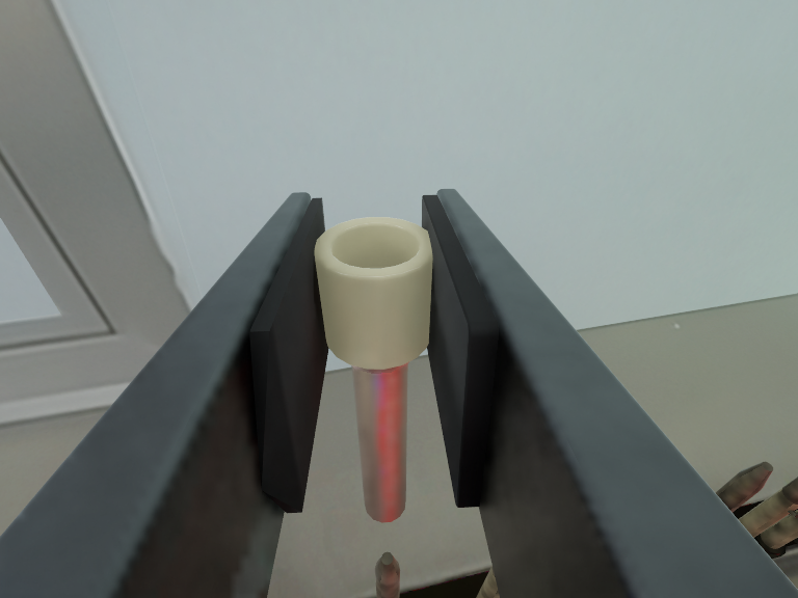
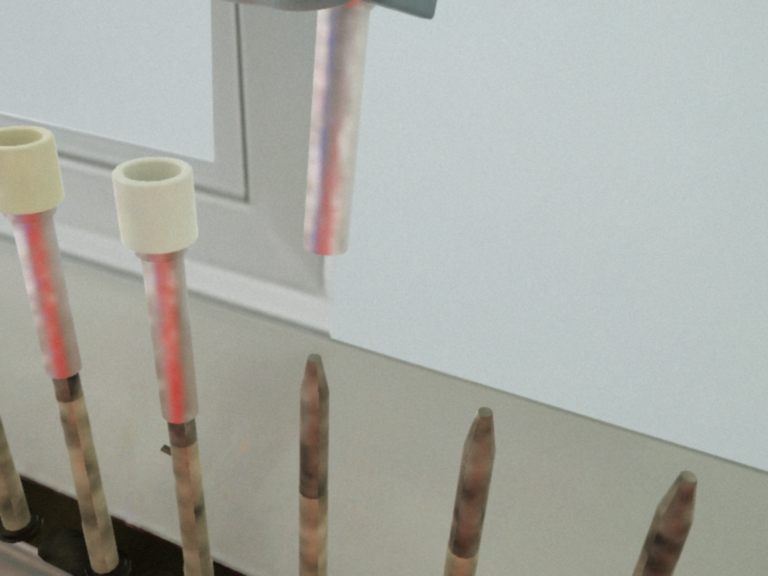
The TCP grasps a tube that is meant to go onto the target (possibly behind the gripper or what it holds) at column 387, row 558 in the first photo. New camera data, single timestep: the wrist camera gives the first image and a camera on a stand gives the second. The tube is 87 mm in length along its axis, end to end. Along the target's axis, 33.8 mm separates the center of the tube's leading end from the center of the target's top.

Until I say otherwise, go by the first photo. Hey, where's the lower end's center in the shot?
[385, 502]

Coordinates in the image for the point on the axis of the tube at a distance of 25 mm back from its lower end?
[383, 451]

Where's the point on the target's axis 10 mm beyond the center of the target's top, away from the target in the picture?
[386, 547]

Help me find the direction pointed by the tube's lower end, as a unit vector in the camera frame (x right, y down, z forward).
[0.00, 0.80, 0.60]

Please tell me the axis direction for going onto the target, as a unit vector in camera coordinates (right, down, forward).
[-0.01, 0.73, 0.68]

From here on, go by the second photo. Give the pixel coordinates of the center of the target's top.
[314, 357]

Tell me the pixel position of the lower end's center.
[325, 246]

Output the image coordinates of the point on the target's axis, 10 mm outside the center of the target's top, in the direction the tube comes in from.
[314, 328]

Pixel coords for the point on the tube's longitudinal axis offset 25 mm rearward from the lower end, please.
[332, 155]

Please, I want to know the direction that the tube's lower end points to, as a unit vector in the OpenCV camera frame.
[-0.11, 0.90, 0.43]

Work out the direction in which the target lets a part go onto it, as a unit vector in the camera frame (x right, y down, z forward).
[-0.05, 0.86, 0.51]

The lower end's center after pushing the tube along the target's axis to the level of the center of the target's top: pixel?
[324, 349]

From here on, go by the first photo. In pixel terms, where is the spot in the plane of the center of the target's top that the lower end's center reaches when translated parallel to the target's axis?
[386, 543]

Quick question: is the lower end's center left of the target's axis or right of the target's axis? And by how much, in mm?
0 mm

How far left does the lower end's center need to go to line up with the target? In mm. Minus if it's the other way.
0

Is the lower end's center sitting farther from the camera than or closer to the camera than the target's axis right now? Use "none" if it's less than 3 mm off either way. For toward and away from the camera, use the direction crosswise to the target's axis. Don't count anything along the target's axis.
Farther

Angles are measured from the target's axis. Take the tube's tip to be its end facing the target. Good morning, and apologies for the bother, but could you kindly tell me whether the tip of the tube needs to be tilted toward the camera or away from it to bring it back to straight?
Away
